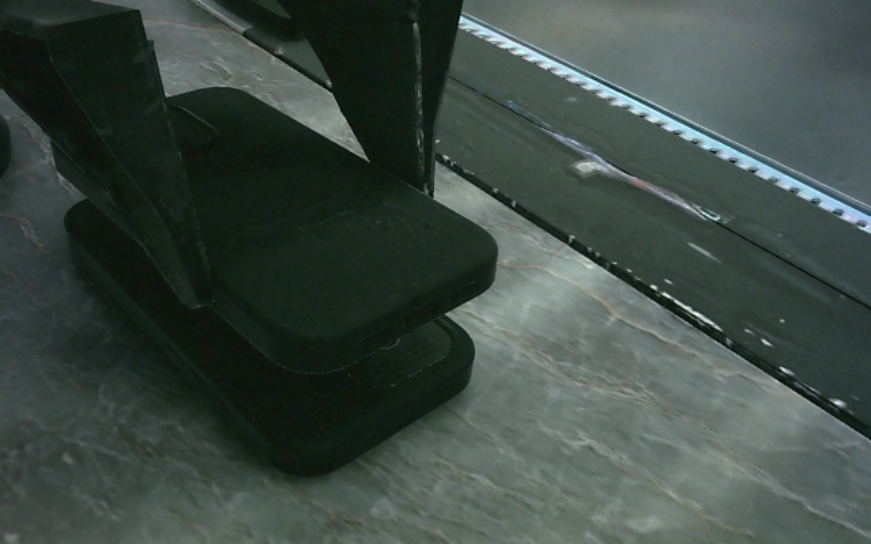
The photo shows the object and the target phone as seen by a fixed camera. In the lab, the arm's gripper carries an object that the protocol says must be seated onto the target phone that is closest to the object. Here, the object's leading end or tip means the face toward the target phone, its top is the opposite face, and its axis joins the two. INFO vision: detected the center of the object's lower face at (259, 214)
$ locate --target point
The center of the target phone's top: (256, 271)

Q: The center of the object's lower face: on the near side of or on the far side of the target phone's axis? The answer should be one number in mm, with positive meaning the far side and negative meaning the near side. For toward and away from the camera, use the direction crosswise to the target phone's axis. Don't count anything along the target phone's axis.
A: -2.7

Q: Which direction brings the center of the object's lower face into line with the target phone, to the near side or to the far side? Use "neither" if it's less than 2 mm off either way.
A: far side

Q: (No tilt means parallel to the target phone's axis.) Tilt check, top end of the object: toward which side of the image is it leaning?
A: Left

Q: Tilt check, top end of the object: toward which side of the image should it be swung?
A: Right

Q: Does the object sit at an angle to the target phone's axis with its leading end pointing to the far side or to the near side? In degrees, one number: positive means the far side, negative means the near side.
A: -3

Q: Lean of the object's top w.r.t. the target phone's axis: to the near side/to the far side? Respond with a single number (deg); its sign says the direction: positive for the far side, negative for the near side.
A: +3
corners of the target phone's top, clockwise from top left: (52, 206), (229, 151), (489, 346), (298, 460)
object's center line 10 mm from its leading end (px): (257, 187)
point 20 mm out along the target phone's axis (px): (254, 222)
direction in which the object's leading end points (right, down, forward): [-0.06, 0.82, 0.57]
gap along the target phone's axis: 24.7 mm
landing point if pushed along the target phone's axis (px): (261, 276)
